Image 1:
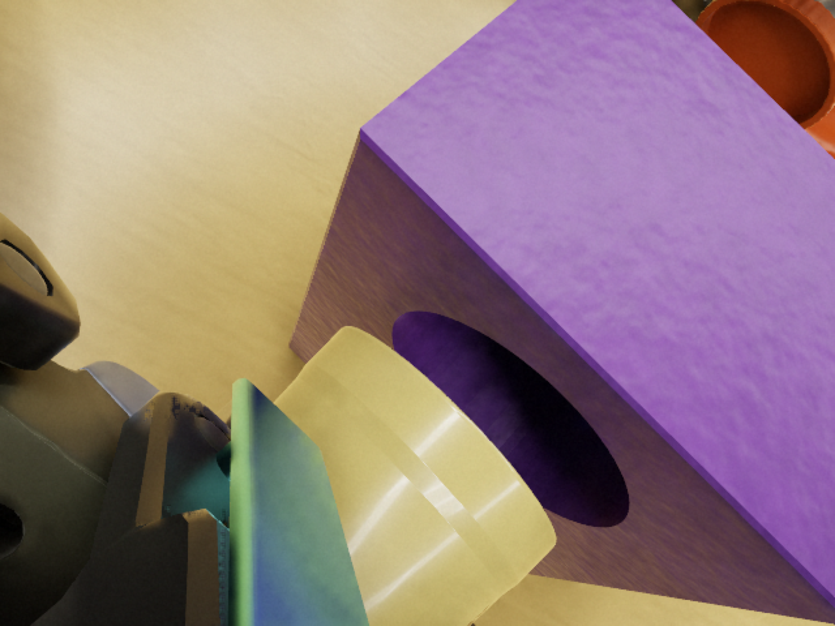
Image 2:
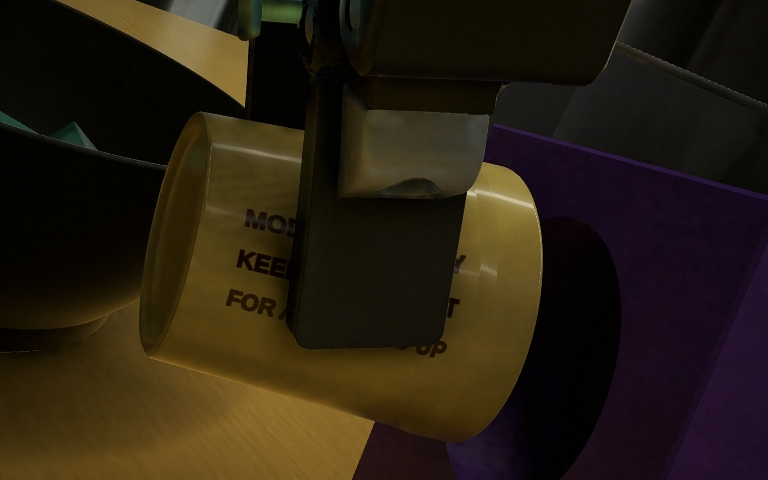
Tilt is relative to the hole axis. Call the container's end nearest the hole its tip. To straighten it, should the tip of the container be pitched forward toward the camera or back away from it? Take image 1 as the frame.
The tip should be pitched back away from the camera.

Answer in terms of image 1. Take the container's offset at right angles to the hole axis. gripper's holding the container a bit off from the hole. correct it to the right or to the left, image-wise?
to the right

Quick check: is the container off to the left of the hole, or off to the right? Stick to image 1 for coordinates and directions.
It's off to the left.

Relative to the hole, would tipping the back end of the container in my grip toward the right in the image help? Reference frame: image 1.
Yes

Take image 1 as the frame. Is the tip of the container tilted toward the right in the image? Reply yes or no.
yes

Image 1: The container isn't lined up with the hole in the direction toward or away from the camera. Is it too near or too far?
Too near

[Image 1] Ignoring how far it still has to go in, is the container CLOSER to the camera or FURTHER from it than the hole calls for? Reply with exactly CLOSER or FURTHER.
CLOSER

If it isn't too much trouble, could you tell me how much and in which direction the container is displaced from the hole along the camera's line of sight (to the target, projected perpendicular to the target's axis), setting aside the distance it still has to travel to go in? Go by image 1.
6.3 mm toward the camera
